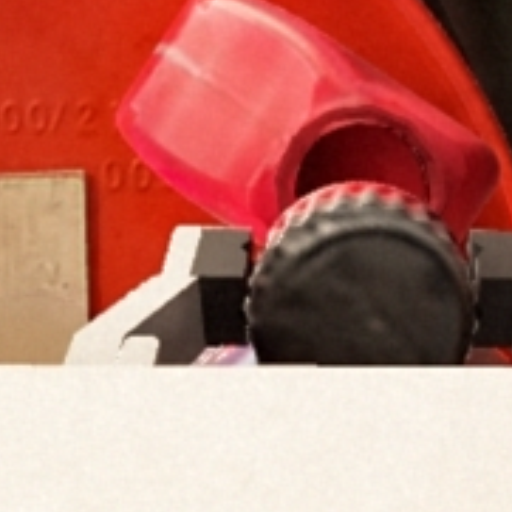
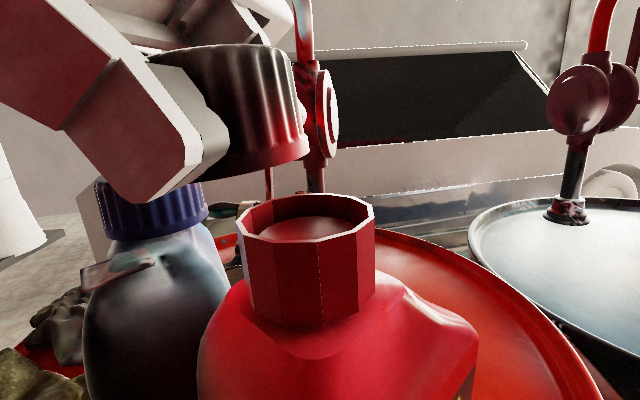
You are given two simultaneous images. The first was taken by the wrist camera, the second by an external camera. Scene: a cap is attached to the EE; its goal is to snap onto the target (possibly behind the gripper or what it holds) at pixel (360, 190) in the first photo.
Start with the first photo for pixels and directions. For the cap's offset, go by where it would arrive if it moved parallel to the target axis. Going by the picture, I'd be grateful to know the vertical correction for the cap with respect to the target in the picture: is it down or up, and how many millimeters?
Up, 20.3 mm

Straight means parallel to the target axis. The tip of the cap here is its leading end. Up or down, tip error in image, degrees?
Up 5.2°
